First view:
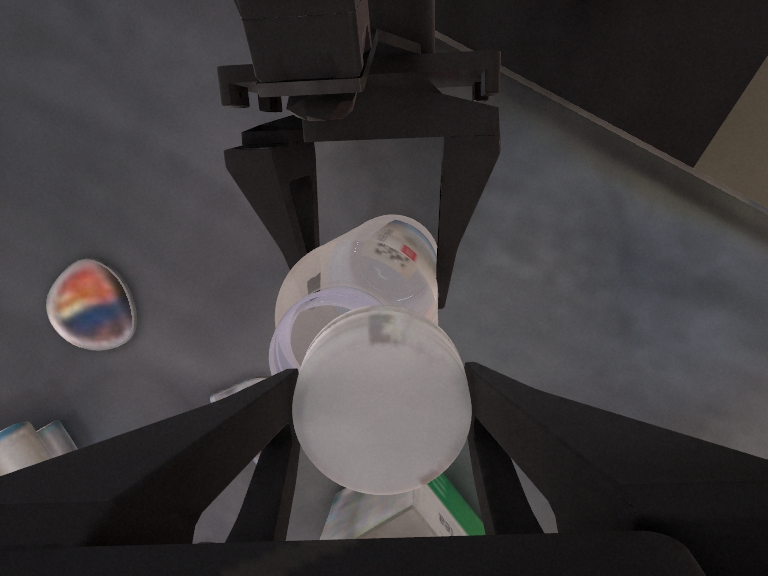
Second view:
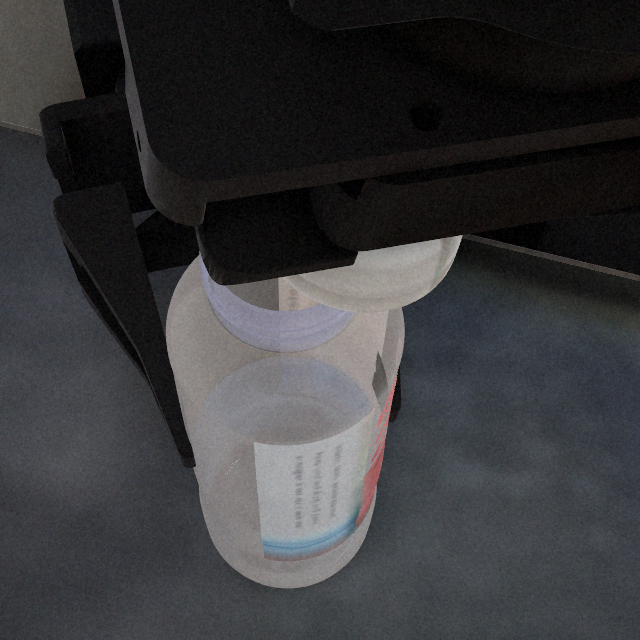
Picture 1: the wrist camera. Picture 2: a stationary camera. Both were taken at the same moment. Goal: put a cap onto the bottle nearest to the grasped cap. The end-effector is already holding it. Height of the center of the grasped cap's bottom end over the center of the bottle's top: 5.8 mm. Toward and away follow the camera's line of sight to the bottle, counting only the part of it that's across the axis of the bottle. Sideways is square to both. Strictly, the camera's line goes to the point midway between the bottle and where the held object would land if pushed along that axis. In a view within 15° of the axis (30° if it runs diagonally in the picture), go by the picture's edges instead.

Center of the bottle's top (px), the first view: [330, 363]
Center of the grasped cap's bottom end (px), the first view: [382, 382]
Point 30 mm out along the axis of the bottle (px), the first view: [300, 412]
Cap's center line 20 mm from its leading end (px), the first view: [381, 417]
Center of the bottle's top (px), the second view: [284, 242]
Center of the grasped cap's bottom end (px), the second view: [357, 226]
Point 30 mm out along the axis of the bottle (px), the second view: [283, 162]
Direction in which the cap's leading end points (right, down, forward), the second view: [-0.12, 0.46, 0.88]
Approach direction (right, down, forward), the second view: [-0.02, 0.44, 0.90]
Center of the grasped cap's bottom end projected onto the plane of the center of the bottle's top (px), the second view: [356, 240]
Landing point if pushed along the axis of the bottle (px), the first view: [385, 374]
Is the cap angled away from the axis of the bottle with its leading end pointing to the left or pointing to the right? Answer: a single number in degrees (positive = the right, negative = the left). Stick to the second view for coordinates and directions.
-6
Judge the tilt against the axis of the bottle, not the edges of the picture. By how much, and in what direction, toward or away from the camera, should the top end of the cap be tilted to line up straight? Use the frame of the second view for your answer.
2° toward the camera
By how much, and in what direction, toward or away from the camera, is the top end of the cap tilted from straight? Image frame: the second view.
2° away from the camera
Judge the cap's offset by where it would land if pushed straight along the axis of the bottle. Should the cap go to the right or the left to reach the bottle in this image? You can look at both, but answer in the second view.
The left
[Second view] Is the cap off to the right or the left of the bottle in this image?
The right
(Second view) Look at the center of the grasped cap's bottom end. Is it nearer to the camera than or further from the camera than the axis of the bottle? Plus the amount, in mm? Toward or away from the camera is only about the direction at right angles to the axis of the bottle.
Further, 1 mm
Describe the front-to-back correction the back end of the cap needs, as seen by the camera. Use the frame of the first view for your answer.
Leaning away from the camera
